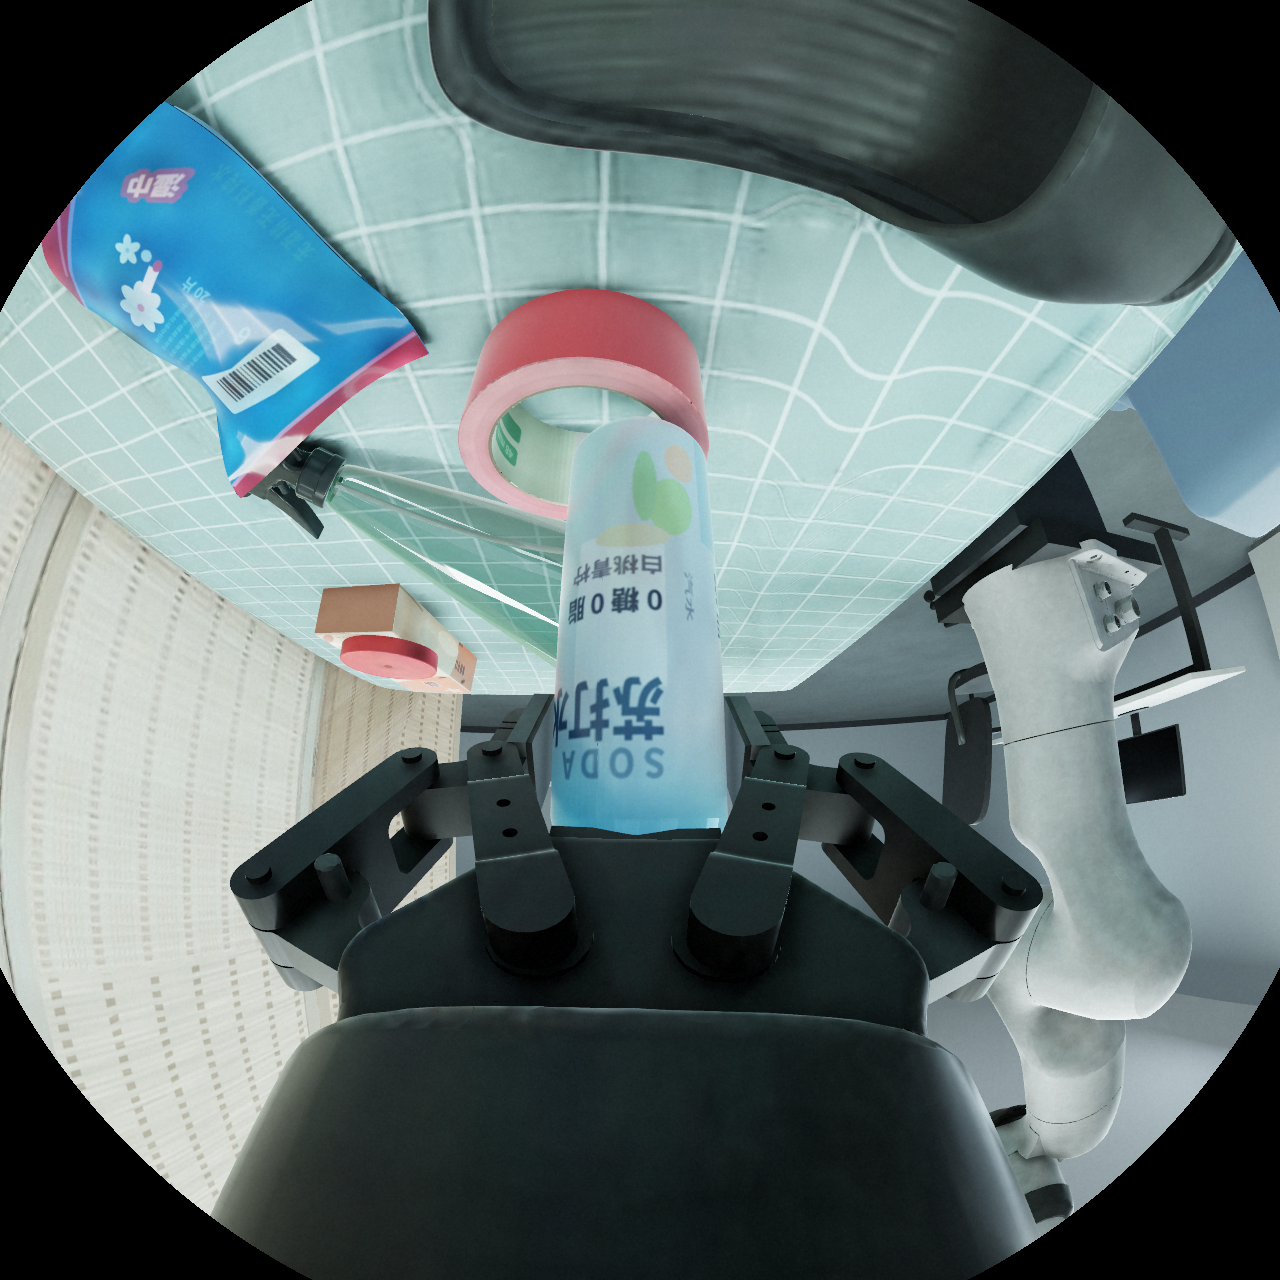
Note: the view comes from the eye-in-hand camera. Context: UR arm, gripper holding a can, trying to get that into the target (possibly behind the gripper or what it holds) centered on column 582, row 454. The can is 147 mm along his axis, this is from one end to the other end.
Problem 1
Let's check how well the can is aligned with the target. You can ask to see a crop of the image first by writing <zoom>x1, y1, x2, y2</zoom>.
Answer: <zoom>340, 260, 990, 910</zoom>
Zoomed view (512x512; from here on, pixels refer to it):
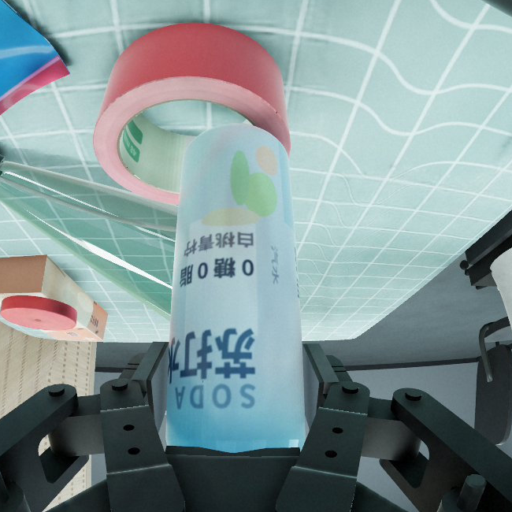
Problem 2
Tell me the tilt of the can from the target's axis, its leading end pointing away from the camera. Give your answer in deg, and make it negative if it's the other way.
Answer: 1
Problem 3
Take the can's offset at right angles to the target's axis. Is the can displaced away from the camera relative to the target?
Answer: No
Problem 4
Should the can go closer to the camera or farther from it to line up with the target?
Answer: Farther
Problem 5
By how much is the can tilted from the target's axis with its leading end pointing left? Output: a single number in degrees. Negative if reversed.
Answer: -1
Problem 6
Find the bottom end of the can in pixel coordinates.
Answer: [235, 152]
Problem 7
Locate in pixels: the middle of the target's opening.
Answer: [190, 153]
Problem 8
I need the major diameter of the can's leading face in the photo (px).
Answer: 88
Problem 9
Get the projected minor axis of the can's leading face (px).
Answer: 58
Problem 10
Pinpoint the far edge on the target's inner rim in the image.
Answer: [192, 193]
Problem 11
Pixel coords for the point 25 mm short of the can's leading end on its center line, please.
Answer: [235, 192]
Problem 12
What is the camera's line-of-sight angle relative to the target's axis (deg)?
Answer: 50
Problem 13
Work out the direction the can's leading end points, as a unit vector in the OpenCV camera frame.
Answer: [0.00, -0.94, 0.35]
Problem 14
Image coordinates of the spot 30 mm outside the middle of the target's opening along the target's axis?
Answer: [187, 201]
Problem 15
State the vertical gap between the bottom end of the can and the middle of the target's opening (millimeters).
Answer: 2.5
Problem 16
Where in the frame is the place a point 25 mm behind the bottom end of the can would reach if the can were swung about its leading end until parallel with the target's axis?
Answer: [236, 192]
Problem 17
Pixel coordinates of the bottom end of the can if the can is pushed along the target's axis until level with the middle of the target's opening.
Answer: [235, 148]
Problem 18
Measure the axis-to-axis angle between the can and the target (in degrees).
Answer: 1
